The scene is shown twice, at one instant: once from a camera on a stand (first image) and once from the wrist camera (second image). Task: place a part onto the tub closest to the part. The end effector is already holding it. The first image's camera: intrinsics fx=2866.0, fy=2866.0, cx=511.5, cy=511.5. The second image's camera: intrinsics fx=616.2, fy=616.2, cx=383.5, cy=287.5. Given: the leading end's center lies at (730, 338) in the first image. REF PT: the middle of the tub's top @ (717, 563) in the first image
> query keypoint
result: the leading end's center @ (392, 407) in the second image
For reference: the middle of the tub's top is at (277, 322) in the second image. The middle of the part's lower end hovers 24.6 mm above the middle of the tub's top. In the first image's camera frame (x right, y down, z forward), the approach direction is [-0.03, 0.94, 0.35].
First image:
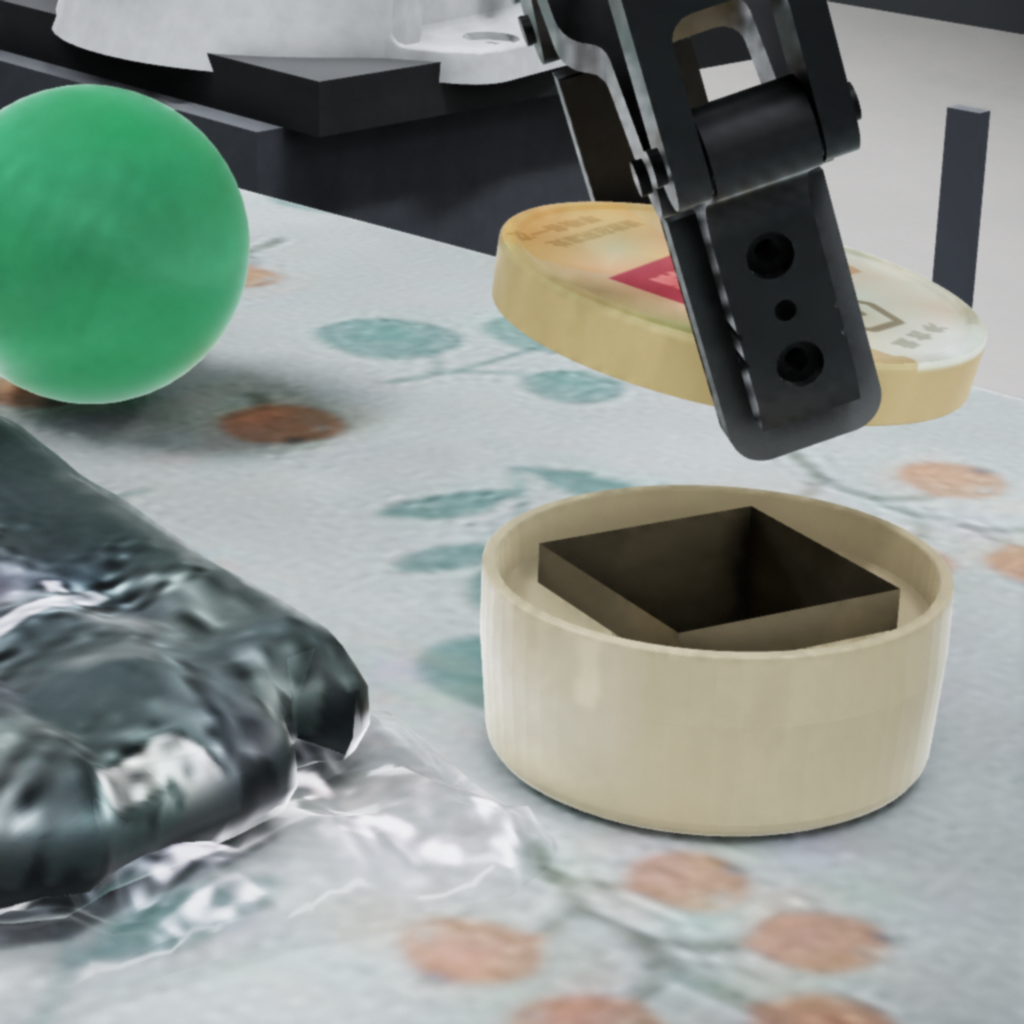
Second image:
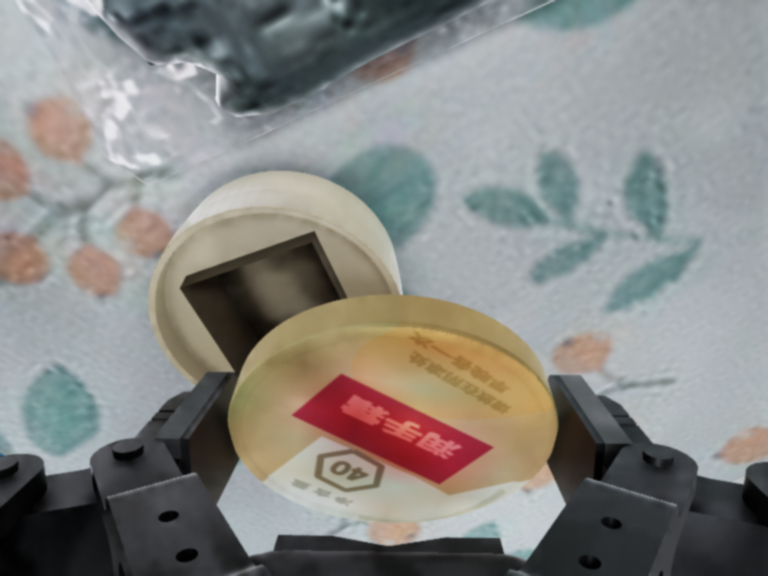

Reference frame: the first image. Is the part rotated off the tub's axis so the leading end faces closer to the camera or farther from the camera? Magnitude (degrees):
Closer, 0.9 degrees

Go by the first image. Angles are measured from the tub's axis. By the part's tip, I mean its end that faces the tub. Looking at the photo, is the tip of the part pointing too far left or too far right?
It's pointing too far left.

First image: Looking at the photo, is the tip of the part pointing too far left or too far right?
It's pointing too far left.

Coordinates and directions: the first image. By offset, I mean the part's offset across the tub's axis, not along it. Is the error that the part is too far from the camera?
Yes
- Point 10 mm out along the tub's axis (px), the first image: (721, 498)
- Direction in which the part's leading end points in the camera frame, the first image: [-0.19, 0.92, 0.34]
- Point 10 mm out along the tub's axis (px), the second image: (271, 345)
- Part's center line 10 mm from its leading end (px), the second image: (392, 442)
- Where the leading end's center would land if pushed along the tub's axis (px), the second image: (391, 345)
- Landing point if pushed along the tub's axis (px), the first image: (720, 490)
